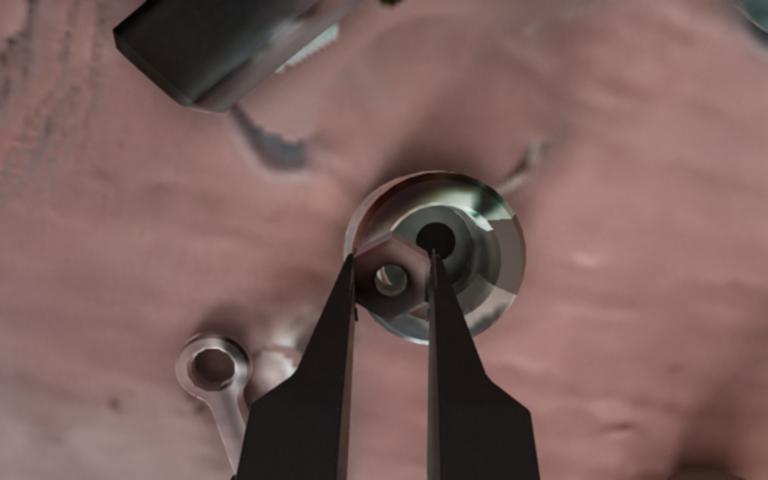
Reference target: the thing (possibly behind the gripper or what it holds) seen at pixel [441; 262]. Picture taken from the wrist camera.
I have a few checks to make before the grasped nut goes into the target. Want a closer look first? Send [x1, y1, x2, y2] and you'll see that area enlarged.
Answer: [80, 0, 520, 440]
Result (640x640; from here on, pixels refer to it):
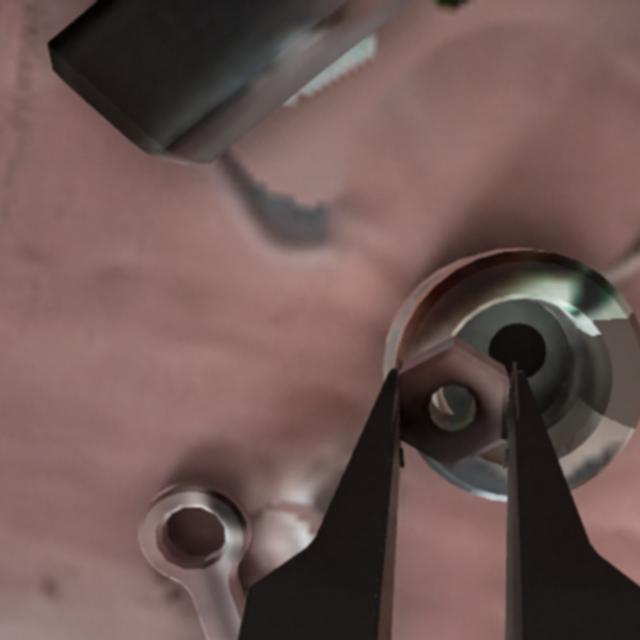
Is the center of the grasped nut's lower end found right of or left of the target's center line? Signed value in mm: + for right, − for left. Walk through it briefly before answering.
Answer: Leading end at (452, 392), target at (525, 381)
Gap along the axis ≈ 5.4 mm
Pushed straight in, it lands at (449, 383)
Its miss has a component of 75.5 px left
Scale that way ≈ 6.86 px/mm
Offset = 75.5 / 6.86 = 11.0 mm
Answer: -11.0
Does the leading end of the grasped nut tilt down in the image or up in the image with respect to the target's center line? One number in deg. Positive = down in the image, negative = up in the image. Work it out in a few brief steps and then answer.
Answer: Leading end at (452, 392)
10 mm back along its center line: (452, 409)
If it were straight, that would be at (459, 410)
The difference has a component of 0.7 px up in the image
At about 7.84 px/mm, that's 0.7 / 7.84 = 0.1 mm
Its tail end leans asin(0.1 / 10) = 1° that way, so its leading end points down in the image
Answer: +1
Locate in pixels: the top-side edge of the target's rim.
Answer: (527, 294)
